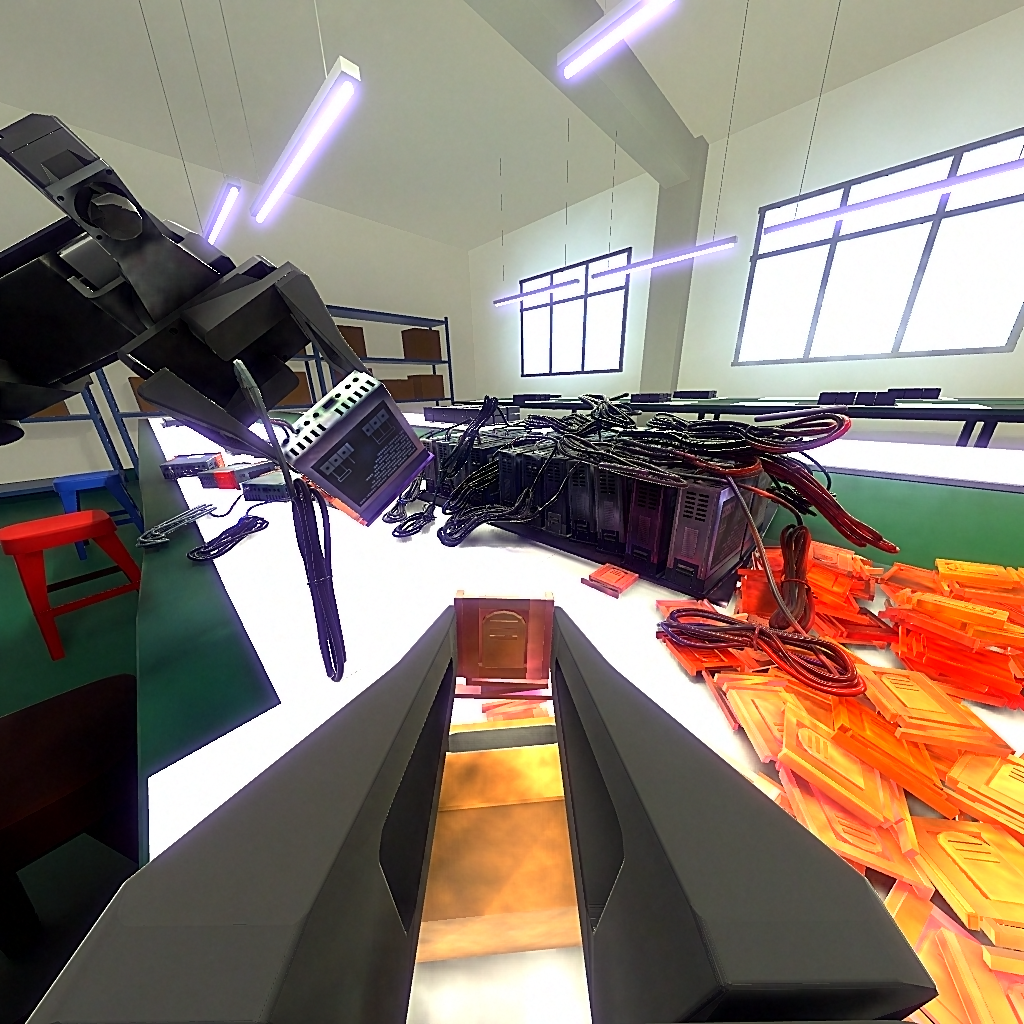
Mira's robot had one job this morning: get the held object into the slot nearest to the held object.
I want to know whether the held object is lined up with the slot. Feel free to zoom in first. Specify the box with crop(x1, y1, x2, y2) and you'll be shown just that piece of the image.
crop(440, 520, 750, 830)
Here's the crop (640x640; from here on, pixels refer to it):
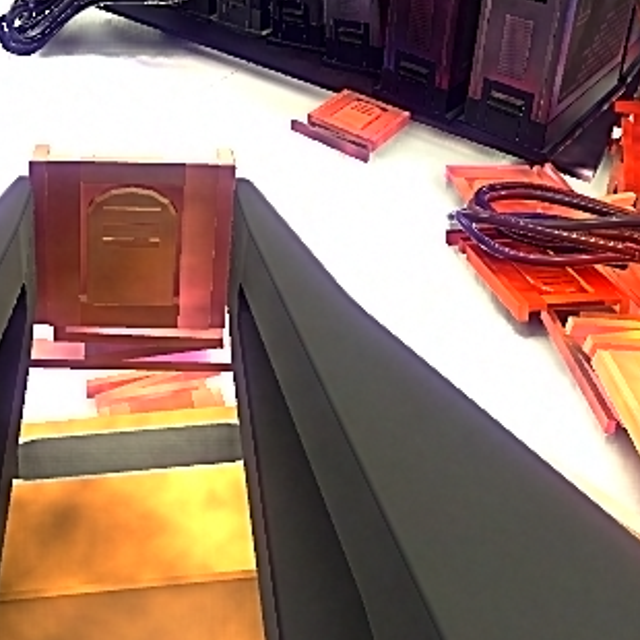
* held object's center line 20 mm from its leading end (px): [130, 250]
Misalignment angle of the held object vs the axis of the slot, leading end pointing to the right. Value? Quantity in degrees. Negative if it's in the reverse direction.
-4
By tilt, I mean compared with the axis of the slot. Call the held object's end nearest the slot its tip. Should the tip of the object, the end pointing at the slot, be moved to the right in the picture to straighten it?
Yes
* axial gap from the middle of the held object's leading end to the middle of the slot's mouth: 15 mm
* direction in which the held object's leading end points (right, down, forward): [-0.03, 0.96, 0.29]
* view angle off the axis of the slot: 54 degrees
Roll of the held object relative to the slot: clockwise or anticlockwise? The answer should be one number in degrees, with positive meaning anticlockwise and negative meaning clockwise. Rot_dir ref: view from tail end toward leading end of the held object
-2
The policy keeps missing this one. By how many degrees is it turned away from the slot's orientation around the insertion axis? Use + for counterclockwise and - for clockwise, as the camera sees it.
-2°
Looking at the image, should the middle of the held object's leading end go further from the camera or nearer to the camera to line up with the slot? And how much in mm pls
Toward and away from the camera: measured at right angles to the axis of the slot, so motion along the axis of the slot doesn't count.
0 mm
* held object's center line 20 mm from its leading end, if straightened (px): [120, 234]
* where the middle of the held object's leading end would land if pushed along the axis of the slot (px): [133, 450]
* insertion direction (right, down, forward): [0.06, 1.00, 0.06]
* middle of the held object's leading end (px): [128, 360]
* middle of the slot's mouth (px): [131, 450]
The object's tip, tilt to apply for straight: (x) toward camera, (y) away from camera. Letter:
x
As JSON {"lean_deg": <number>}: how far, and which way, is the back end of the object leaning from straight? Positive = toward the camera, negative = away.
{"lean_deg": 14}
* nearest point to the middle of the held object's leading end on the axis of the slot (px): [125, 359]
